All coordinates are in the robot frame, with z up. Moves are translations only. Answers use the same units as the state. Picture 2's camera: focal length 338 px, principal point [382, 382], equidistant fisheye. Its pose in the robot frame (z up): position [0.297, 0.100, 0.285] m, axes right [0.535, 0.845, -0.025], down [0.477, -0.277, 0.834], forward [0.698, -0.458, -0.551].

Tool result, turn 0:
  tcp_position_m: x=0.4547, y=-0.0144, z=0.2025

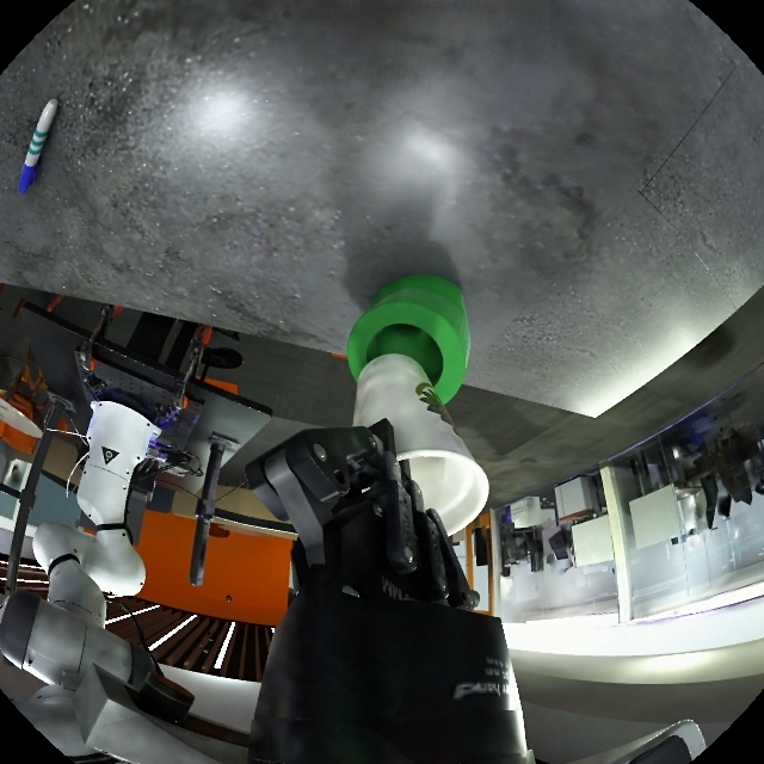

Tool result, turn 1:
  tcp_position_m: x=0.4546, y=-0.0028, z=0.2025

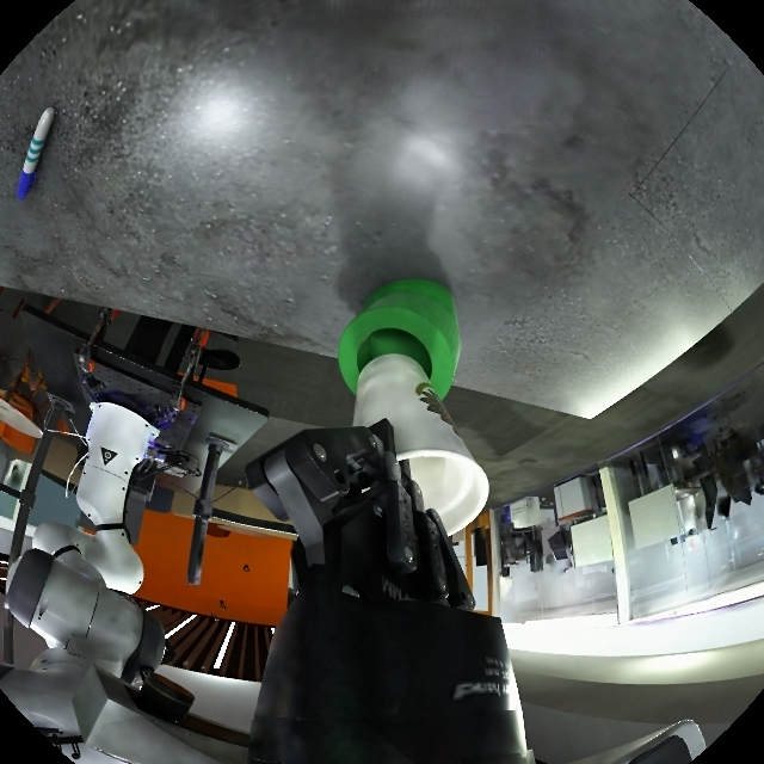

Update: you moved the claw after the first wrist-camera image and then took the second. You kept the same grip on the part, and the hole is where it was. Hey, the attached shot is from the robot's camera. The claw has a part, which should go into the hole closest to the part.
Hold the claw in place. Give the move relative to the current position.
x=0.0000, y=0.0000, z=0.0000
